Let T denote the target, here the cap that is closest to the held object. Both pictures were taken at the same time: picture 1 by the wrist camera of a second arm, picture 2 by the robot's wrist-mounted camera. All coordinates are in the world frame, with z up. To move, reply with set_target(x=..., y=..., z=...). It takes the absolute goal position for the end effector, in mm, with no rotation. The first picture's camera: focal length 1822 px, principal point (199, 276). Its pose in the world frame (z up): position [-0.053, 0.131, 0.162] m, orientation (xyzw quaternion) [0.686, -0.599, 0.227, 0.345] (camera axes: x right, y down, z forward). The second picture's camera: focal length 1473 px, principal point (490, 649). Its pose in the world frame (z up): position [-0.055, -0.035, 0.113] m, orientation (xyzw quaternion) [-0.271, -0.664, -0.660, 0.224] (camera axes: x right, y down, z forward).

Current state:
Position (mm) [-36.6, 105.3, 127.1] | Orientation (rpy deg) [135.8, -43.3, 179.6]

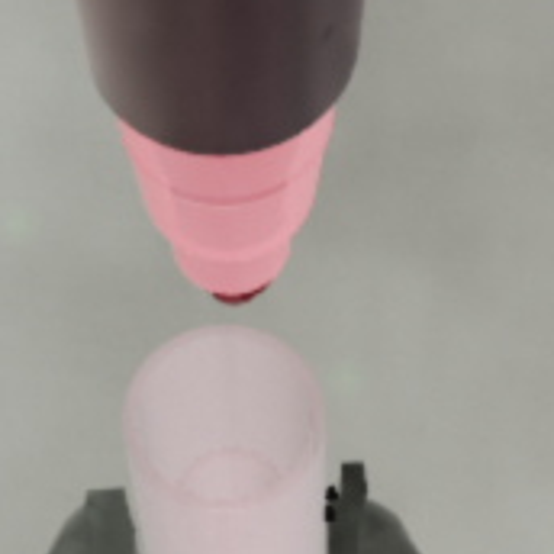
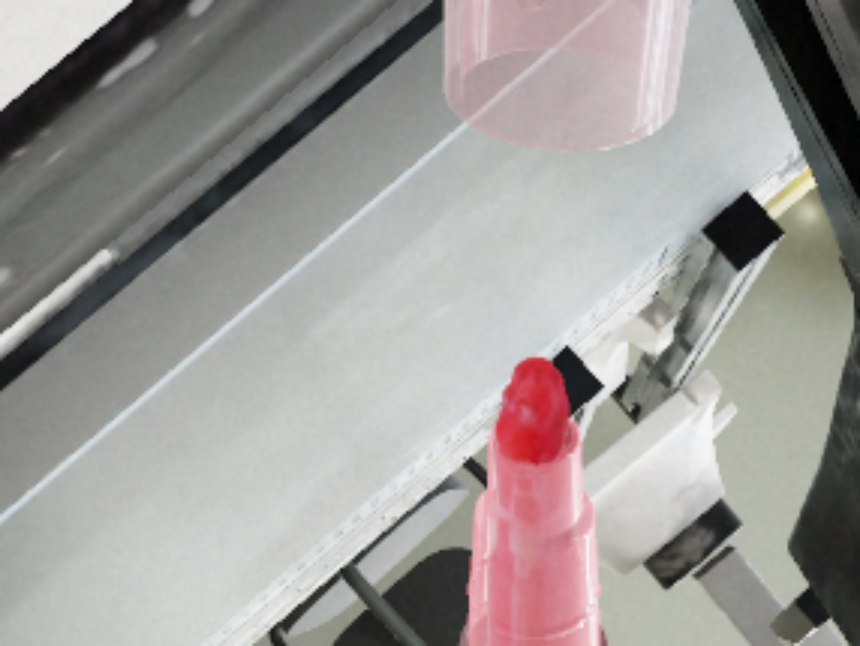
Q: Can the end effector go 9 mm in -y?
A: set_target(x=-36.6, y=96.3, z=127.1)
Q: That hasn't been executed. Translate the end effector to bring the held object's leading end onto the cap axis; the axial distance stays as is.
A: set_target(x=-37.4, y=106.4, z=126.4)
